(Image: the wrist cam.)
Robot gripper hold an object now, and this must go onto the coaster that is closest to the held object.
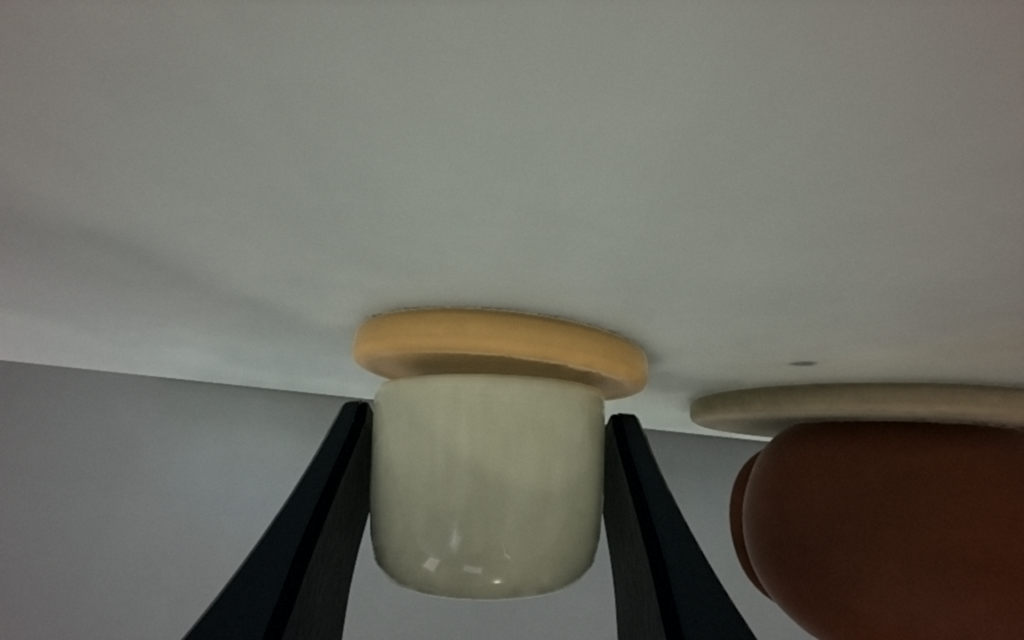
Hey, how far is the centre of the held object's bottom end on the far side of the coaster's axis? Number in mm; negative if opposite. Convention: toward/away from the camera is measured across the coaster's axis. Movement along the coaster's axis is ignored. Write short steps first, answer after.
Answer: Leading end at (491, 392), coaster at (499, 377)
Gap along the axis ≈ 4.3 mm
Pushed straight on, it lands at (493, 375)
Its miss has a component of 2.1 px toward the camera
Scale that way ≈ 0.65 px/mm
Offset = 2.1 / 0.65 = 3.2 mm
Final answer: -3.2
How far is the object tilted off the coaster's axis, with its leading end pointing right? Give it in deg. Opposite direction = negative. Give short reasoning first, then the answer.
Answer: Leading end at (491, 392)
30 mm back along its center line: (485, 523)
If it were straight, that would be at (477, 523)
The difference has a component of 8.5 px right
At about 4.36 px/mm, that's 8.5 / 4.36 = 1.9 mm
Its rear end leans asin(1.9 / 30) = 4° that way, so its leading end points left
Final answer: -4
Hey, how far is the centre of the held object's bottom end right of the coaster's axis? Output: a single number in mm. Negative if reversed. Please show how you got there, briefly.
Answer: Leading end at (491, 392), coaster at (499, 377)
Gap along the axis ≈ 4.3 mm
Pushed straight on, it lands at (493, 375)
Its miss has a component of 6.2 px left
Scale that way ≈ 3.92 px/mm
Offset = 6.2 / 3.92 = 1.6 mm
Final answer: -1.6
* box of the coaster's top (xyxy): [352, 340, 647, 399]
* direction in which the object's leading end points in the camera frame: [0.03, -0.96, 0.29]
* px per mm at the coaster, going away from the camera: 0.6
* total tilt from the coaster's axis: 4°
